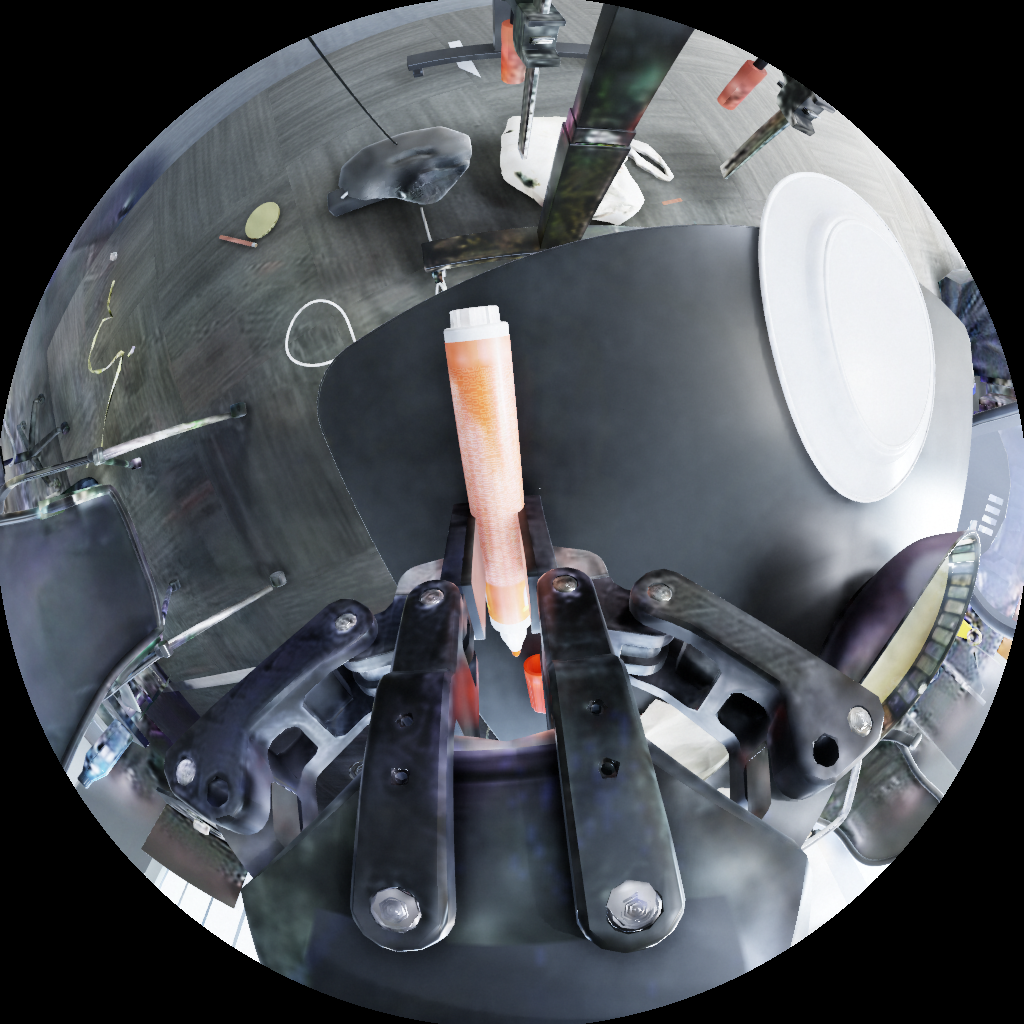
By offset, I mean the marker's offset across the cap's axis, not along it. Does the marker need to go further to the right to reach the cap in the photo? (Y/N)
Y
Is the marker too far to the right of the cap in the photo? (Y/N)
N
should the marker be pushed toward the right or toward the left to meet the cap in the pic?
toward the right
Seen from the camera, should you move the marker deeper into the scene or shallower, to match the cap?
Shallower
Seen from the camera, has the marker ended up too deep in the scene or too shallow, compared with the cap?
Too deep
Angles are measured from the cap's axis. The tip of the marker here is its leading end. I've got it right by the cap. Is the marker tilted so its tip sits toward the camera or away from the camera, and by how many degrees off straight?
Tip away from the camera, 14°
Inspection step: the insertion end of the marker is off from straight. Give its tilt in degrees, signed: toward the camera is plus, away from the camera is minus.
-14°
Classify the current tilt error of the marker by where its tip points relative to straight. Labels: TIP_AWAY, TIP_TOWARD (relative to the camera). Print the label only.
TIP_AWAY
